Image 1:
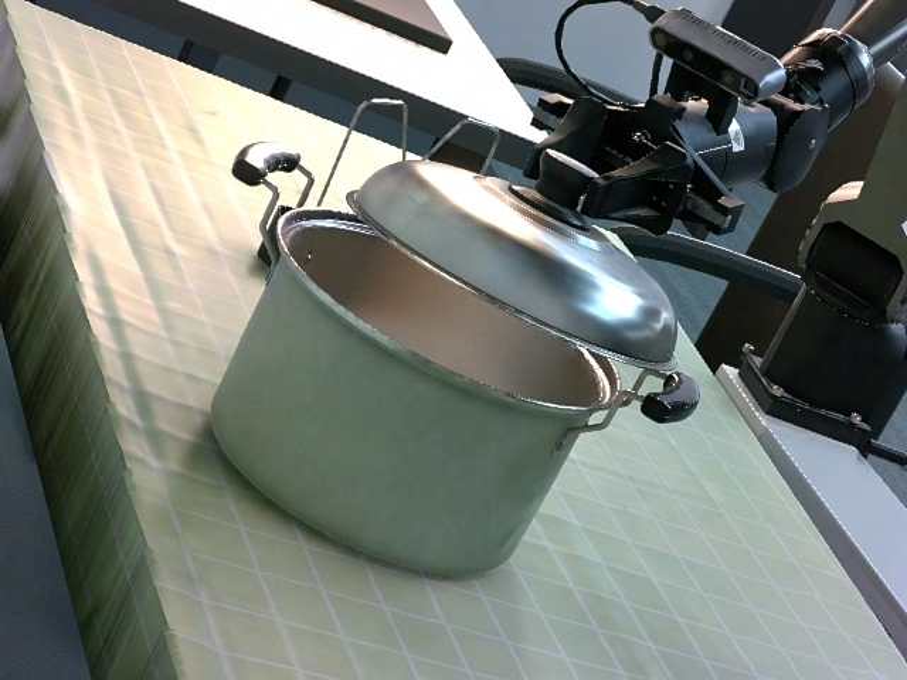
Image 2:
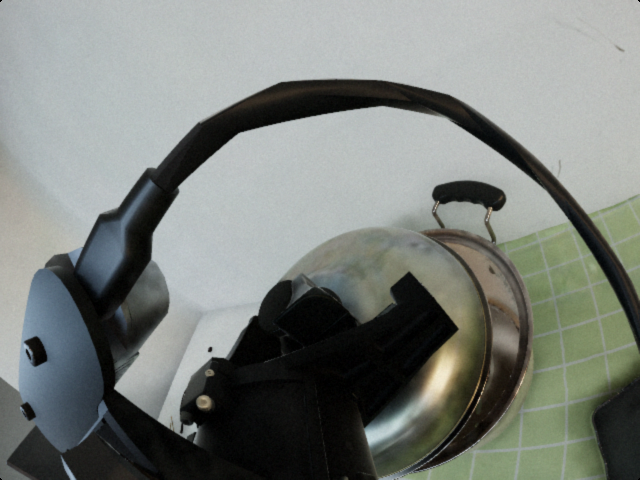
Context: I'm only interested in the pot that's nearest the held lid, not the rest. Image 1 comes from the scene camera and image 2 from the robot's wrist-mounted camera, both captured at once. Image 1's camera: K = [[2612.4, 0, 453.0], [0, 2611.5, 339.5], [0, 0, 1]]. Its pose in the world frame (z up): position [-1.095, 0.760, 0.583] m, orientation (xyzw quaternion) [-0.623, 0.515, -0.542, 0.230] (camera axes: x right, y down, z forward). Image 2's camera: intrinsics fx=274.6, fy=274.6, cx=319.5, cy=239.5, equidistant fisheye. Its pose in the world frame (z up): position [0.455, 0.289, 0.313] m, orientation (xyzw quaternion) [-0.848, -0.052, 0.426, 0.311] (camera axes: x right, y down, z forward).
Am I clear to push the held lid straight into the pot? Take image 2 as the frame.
No. Swing the held lid's rear end 6.8 degrees further from the camera, pivoting on its leading end. Move the held lid 25.0 mm toward the top of the picture and 8.5 mm nearer to the camera. Then slide it straight in.
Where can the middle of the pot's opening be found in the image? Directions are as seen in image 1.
[451, 304]
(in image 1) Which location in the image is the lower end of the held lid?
[511, 280]
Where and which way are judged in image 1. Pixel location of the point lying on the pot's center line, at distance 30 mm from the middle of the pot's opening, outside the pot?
[474, 260]
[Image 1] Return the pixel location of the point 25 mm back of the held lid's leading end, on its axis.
[530, 242]
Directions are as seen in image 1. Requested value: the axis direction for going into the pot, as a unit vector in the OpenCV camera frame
[-0.44, 0.85, 0.31]
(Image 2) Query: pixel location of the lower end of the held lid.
[349, 345]
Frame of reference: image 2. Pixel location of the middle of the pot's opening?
[394, 336]
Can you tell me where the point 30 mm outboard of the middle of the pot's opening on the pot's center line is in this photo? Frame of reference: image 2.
[374, 323]
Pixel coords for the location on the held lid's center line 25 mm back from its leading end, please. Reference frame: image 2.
[329, 335]
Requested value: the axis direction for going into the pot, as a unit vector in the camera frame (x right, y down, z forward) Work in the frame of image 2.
[0.69, 0.57, 0.44]
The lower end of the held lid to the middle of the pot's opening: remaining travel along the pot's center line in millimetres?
32.5 mm
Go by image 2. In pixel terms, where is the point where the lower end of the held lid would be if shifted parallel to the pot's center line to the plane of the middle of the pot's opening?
[372, 358]
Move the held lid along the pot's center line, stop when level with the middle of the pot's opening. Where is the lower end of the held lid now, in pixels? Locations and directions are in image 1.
[486, 327]
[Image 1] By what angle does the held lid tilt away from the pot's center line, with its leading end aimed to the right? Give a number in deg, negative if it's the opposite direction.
0.0
